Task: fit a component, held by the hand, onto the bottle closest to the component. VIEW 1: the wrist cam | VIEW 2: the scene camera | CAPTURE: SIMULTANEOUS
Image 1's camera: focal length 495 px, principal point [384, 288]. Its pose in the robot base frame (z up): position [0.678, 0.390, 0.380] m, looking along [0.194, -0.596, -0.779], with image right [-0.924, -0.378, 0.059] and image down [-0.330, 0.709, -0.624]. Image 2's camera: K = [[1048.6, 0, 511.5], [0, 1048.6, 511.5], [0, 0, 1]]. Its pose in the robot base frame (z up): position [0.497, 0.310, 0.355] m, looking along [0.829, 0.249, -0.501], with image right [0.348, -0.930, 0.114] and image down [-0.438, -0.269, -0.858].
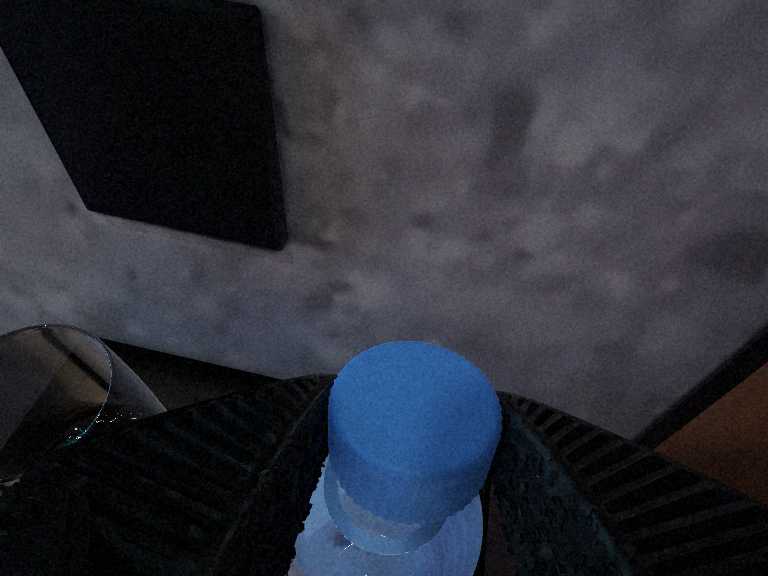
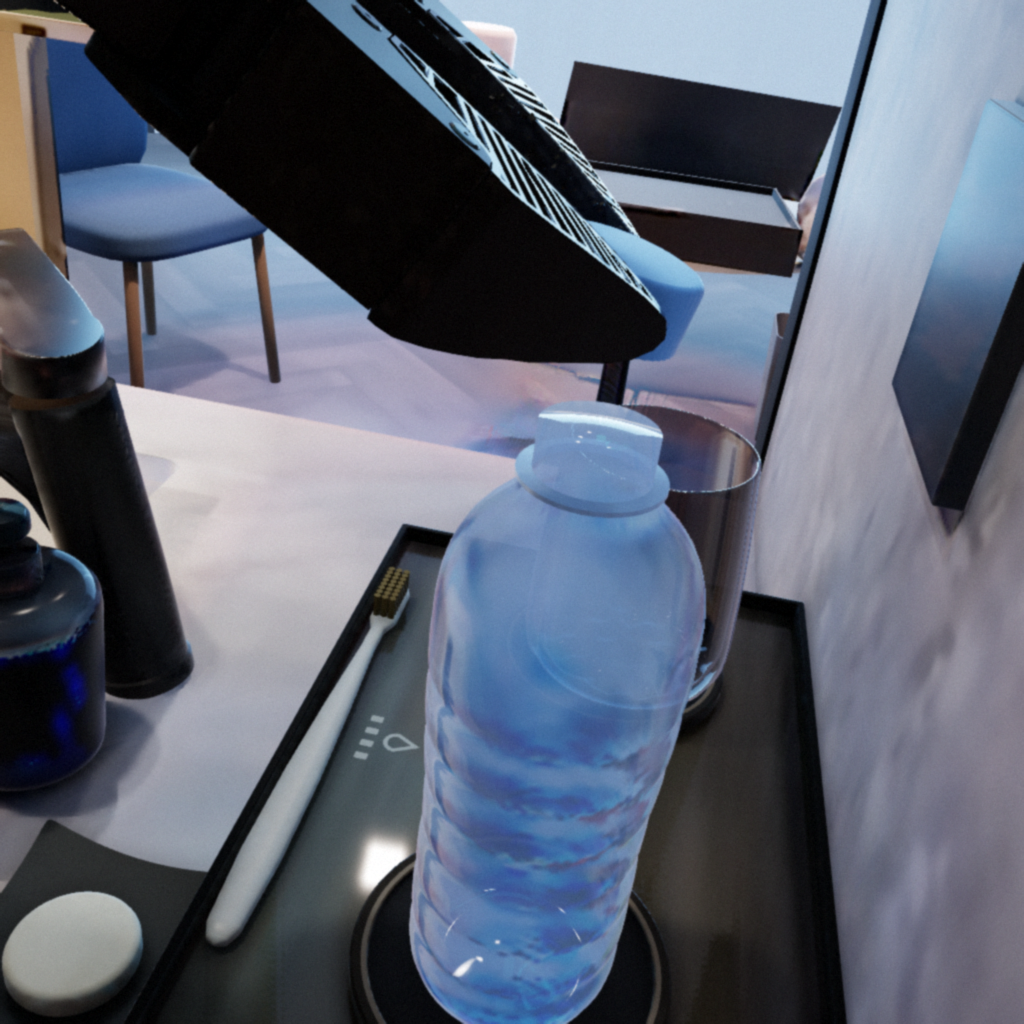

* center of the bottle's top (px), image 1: [391, 467]
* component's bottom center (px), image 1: [408, 446]
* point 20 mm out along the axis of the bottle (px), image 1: [399, 433]
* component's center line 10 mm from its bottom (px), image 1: [413, 412]
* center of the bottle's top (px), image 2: [600, 427]
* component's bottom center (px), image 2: [601, 320]
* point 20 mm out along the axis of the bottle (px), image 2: [616, 333]
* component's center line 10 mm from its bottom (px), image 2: [622, 272]
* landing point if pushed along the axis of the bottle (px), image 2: [583, 429]
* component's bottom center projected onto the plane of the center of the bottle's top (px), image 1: [398, 483]

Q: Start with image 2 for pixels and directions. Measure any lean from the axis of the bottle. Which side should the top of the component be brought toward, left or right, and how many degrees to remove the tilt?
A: Left, 14°

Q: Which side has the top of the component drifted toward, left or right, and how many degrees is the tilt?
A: Right, 14°

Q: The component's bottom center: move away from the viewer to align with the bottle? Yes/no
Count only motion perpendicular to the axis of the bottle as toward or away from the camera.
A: yes

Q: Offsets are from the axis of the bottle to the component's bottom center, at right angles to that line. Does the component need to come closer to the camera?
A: No.
